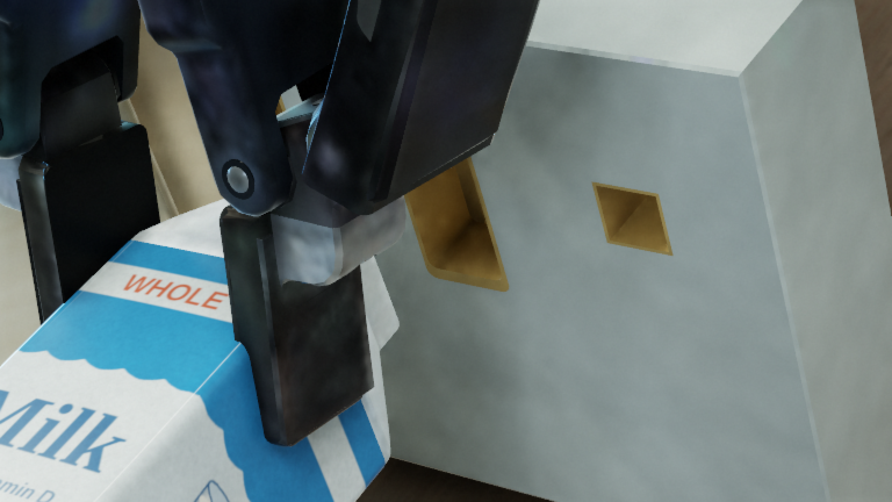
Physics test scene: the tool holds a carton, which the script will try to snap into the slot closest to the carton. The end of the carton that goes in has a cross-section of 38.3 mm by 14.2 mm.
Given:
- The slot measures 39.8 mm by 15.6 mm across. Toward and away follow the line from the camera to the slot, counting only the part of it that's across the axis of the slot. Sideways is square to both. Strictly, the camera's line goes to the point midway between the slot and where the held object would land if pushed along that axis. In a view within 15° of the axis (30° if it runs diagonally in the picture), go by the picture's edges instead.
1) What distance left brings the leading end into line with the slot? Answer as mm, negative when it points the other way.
-2.8
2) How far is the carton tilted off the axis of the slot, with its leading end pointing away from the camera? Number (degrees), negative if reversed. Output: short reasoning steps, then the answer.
Leading end at (363, 237)
50 mm back along its center line: (176, 439)
If it were straight, that would be at (177, 436)
The difference has a component of 3.2 px away from the camera
At about 3.23 px/mm, that's 3.2 / 3.23 = 1.0 mm
Its rear end leans asin(1.0 / 50) = 1° that way, so its leading end points toward the camera
Answer: -1
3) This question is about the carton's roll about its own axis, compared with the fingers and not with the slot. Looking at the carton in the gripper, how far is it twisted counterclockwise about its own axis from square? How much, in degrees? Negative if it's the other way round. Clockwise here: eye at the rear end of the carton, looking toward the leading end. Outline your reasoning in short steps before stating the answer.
Across its leading end, its midline runs from (329, 146) to (396, 324)
Square in the fingers, that would run from (332, 147) to (392, 323)
So it's rolled about 2° counterclockwise
Answer: 2
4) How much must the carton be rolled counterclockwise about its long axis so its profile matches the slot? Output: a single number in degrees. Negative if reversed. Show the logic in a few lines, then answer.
Across its leading end, its midline runs from (329, 146) to (396, 324)
Matched to the slot, that would run from (332, 146) to (393, 323)
So it's rolled about 2° counterclockwise
Answer: -2
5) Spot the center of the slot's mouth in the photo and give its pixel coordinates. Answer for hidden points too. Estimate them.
(438, 182)
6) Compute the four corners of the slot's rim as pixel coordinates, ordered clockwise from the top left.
(370, 77), (447, 90), (503, 282), (429, 266)
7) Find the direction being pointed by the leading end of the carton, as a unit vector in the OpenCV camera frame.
[0.54, -0.61, 0.57]
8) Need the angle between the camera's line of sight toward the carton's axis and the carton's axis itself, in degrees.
56 deg
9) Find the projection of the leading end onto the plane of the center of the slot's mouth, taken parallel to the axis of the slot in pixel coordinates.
(426, 170)
